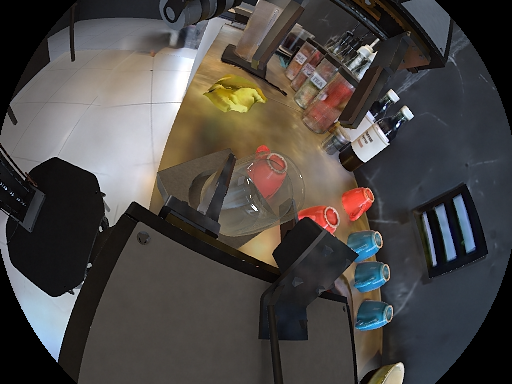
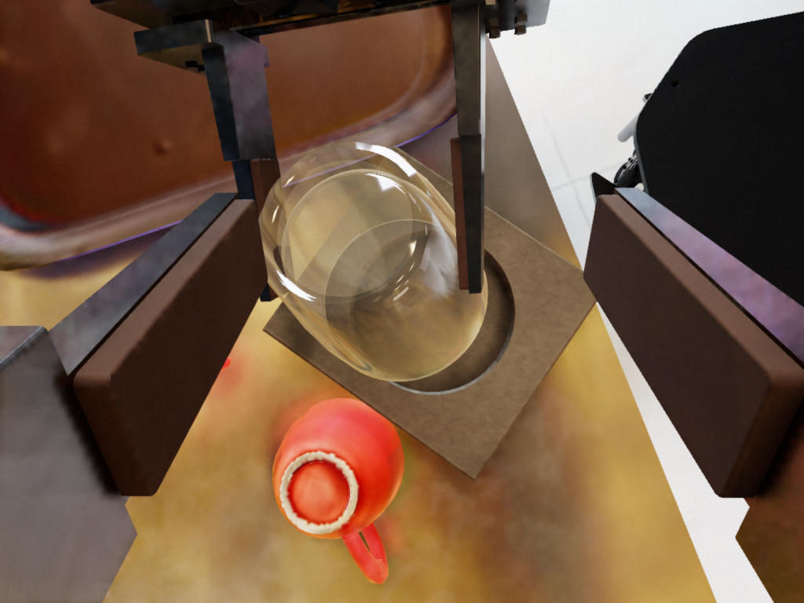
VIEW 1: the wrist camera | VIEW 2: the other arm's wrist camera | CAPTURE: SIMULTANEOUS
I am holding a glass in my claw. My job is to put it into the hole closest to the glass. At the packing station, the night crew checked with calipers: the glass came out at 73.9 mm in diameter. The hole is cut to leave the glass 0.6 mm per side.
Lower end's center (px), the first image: [233, 201]
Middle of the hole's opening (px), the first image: [220, 196]
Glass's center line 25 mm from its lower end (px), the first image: [244, 197]
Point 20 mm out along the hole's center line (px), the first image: [226, 188]
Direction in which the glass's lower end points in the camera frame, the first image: [-0.54, 0.21, 0.82]
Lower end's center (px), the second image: [401, 296]
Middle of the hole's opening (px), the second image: [432, 311]
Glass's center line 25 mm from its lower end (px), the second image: [387, 279]
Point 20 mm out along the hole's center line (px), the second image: [433, 308]
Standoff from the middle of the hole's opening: 12.6 mm
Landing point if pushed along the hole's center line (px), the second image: [402, 298]
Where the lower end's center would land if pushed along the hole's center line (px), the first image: [229, 206]

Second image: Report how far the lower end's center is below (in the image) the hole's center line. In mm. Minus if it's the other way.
-6.0

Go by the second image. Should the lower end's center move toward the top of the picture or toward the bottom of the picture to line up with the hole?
Down

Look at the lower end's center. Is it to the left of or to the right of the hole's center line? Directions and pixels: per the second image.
Left

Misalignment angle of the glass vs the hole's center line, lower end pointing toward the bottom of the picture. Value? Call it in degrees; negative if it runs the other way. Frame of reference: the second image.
10

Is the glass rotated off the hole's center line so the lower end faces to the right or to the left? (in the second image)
Right

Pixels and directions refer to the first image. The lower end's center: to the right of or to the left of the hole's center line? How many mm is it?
11.1 mm right

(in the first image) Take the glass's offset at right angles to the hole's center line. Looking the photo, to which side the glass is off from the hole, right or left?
Right

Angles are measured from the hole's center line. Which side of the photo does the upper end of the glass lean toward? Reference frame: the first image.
The right.

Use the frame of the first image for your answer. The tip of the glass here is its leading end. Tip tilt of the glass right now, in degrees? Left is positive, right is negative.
+7°
